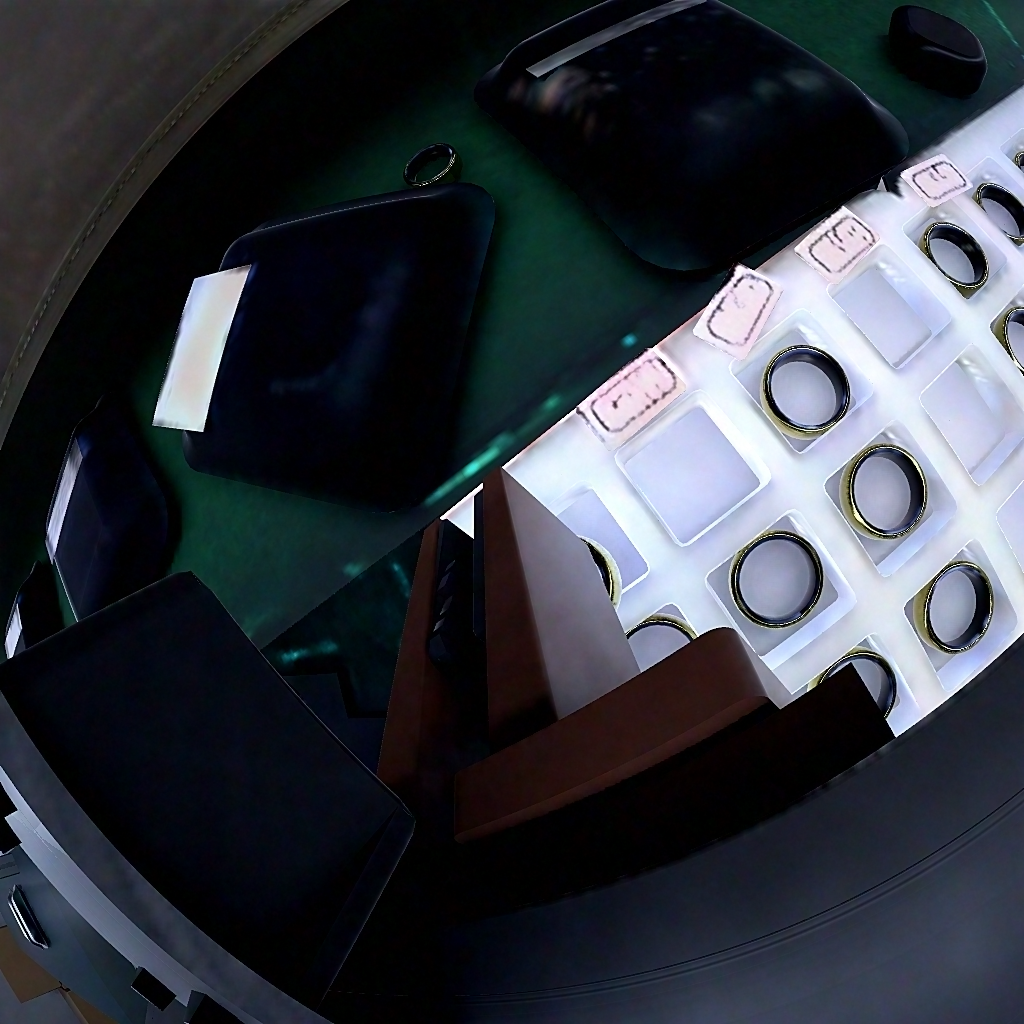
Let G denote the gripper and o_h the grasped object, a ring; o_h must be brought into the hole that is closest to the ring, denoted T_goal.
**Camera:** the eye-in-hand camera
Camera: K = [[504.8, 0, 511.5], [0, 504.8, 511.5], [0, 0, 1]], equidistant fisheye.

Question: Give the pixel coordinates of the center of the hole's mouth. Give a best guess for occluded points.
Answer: [572, 557]

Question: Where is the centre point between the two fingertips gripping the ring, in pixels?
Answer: [508, 541]

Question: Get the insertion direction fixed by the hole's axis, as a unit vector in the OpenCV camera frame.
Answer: [0.34, 0.08, 0.94]

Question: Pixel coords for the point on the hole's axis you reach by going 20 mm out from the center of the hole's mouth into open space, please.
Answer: [549, 558]

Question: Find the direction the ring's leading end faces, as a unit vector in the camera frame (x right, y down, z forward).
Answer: [0.46, 0.07, 0.89]

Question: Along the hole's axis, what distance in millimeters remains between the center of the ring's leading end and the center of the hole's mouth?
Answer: Hard to tell from nearly end-on: about 0 to 11 mm. A look from the side would help.

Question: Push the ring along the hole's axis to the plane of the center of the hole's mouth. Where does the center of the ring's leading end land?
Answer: [579, 585]

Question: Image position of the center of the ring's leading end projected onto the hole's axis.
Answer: [565, 557]

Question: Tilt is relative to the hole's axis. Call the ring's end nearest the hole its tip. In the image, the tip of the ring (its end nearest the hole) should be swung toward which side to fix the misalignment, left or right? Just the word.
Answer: left

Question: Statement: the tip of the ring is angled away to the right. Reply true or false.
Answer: true

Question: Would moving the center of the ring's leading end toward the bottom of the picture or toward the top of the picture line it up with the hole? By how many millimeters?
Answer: Up, 6.6 mm

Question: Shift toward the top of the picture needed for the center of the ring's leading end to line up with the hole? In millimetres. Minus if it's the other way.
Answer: 6.6

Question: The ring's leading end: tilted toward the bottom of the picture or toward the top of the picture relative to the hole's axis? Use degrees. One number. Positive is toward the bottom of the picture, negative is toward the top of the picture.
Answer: -0.2

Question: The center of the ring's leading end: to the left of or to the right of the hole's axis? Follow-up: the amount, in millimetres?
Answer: Right, 1.6 mm

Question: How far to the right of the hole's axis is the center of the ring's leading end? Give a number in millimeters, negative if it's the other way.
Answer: 1.6
